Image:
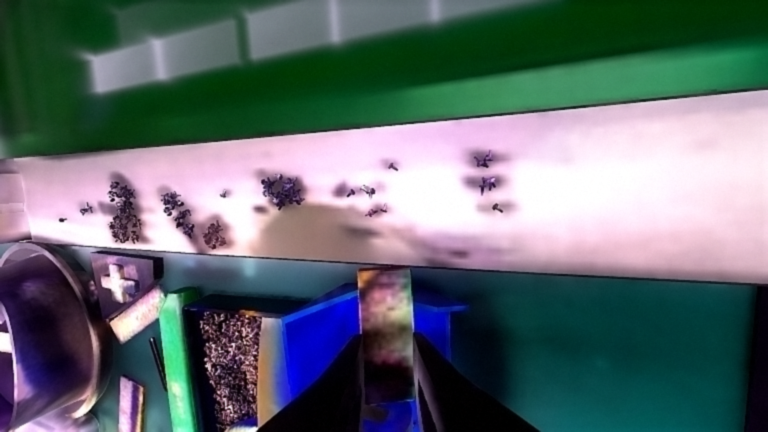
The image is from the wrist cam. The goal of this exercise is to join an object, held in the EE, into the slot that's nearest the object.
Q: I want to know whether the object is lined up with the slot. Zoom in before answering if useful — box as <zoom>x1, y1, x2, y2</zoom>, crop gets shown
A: <zoom>240, 172, 500, 432</zoom>
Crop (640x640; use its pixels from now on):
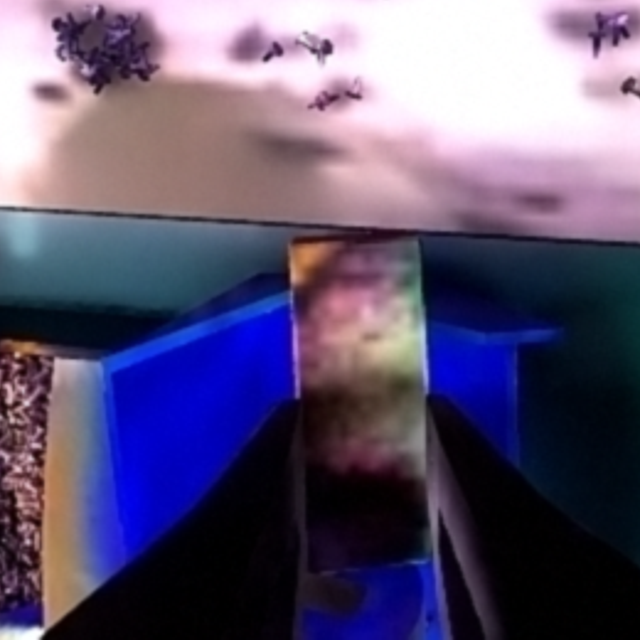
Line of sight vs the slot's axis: 51°
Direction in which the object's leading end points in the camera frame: [0.04, 1.00, 0.04]
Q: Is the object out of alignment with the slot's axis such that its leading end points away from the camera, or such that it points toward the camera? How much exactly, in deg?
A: Toward, 5°
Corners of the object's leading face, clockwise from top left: (303, 551), (427, 538), (435, 563), (305, 577)
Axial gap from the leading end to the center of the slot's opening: 8 mm
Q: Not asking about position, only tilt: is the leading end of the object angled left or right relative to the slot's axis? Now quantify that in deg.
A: Right, 1°
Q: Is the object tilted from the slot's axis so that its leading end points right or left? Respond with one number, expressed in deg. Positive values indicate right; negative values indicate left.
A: 1
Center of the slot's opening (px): (301, 588)
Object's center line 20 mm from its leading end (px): (362, 422)
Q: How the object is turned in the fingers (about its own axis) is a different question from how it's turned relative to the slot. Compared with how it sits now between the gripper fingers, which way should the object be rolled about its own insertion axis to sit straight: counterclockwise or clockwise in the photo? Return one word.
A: clockwise
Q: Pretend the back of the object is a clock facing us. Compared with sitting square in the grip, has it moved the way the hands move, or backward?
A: It has moved backward, 6°.
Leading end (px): (368, 557)
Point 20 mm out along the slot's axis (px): (297, 465)
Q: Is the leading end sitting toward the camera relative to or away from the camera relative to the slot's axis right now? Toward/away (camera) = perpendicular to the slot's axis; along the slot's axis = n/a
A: Toward
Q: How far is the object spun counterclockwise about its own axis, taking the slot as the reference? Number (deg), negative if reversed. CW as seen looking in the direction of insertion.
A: 24
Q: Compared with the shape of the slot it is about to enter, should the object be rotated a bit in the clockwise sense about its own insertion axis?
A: Yes
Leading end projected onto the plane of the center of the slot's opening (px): (369, 609)
